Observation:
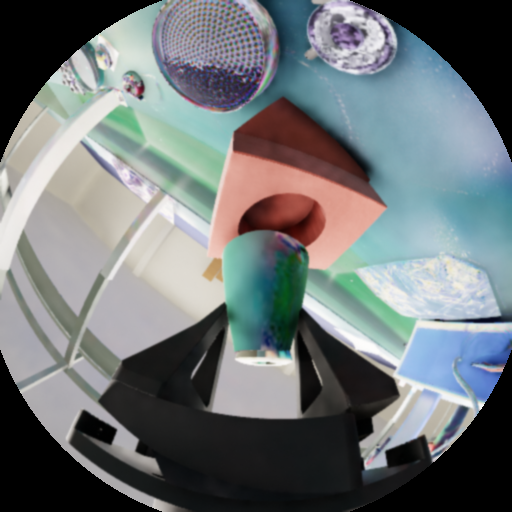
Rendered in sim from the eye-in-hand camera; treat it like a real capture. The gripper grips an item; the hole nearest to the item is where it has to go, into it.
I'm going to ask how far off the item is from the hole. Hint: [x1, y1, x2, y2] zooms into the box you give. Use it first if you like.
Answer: [110, 130, 370, 390]
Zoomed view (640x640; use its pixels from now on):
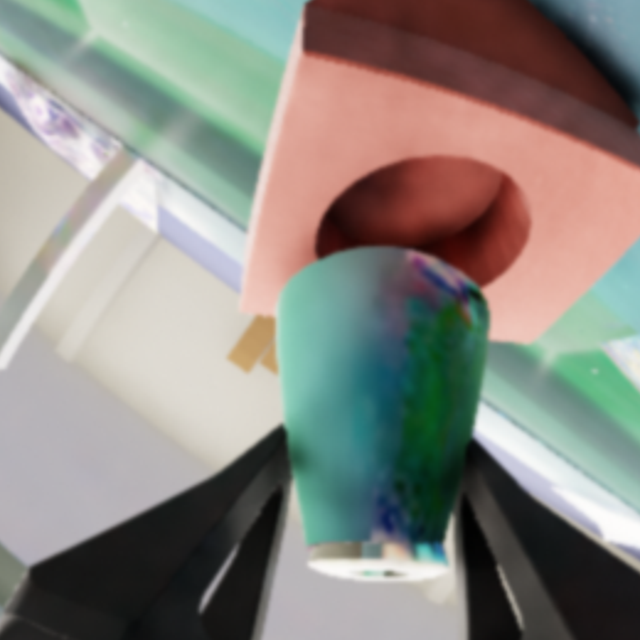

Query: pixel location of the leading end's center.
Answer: [382, 316]

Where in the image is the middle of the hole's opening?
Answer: [426, 244]

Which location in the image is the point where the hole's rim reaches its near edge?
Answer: [415, 156]

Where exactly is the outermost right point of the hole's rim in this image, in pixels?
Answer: [531, 226]

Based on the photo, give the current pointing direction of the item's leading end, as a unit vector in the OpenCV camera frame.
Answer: [0.06, -0.77, 0.64]

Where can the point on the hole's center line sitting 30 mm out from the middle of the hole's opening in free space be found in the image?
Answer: [446, 331]

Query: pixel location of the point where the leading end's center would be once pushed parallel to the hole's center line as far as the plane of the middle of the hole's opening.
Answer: [377, 280]

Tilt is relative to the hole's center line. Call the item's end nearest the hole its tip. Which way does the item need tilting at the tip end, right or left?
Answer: Left

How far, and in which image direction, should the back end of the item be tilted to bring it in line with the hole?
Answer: 7° to the right

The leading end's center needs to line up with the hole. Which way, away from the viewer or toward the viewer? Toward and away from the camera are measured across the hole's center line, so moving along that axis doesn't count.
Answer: toward

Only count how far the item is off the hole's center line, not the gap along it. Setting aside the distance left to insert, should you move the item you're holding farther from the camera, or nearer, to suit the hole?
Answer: Nearer

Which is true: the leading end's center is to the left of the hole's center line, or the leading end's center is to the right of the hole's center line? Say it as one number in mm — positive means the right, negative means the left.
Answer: -16

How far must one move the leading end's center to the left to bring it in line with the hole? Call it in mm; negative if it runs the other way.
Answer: -16

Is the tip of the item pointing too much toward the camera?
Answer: No

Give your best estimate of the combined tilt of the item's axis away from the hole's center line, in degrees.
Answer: 10
